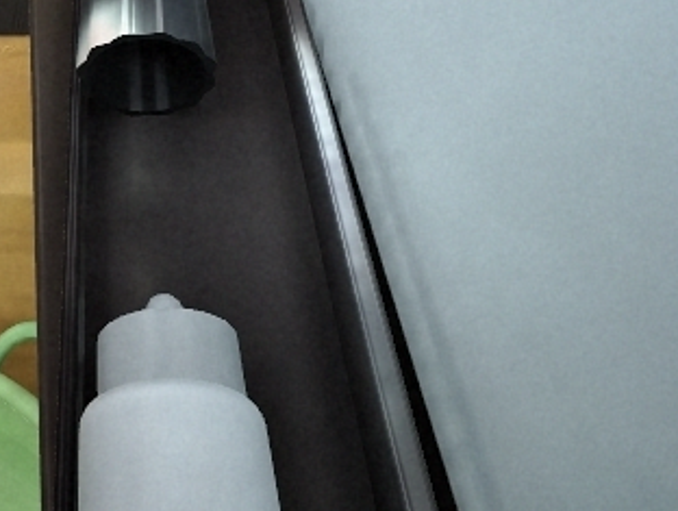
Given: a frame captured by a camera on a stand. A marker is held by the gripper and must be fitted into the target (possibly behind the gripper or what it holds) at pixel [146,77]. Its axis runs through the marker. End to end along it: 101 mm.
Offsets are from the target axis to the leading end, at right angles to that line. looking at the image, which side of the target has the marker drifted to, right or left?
right
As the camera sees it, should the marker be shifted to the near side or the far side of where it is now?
the near side
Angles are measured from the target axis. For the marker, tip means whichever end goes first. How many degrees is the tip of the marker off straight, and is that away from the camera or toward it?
7°, away from the camera
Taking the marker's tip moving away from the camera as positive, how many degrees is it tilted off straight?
7°
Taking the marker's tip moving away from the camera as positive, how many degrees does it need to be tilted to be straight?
-7°
